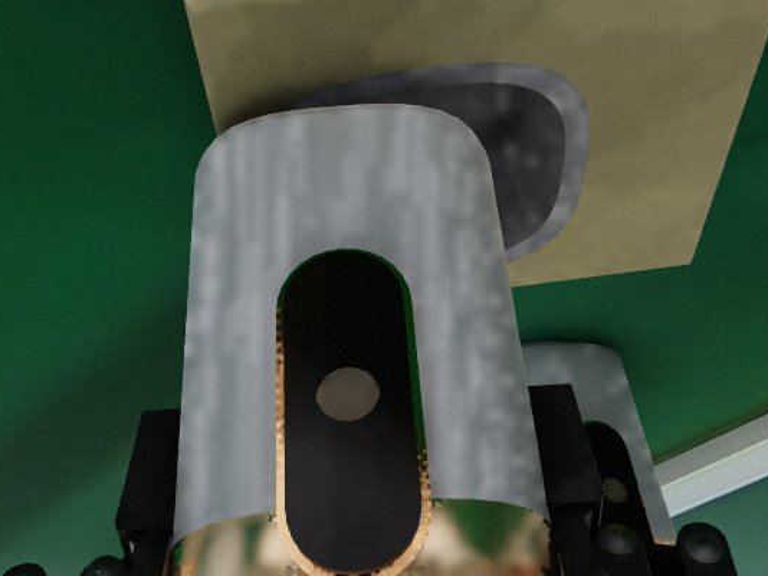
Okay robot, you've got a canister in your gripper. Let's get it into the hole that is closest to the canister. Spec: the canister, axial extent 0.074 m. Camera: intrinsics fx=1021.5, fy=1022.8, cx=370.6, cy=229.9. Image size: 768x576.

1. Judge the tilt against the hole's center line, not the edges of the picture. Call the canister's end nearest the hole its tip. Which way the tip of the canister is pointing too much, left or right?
It points too much to the right.
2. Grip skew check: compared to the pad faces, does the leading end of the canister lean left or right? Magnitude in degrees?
Left, 1 degree
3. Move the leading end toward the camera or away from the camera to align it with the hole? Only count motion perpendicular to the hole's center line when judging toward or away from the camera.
Away
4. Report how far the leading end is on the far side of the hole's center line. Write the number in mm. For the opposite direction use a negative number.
-7
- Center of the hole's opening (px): [427, 186]
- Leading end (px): [345, 200]
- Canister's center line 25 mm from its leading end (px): [352, 325]
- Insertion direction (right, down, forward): [-0.12, -0.78, 0.61]
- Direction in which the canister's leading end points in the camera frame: [-0.06, -0.79, 0.61]
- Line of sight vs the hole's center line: 51 degrees
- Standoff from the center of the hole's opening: 6 mm
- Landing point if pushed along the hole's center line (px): [342, 173]
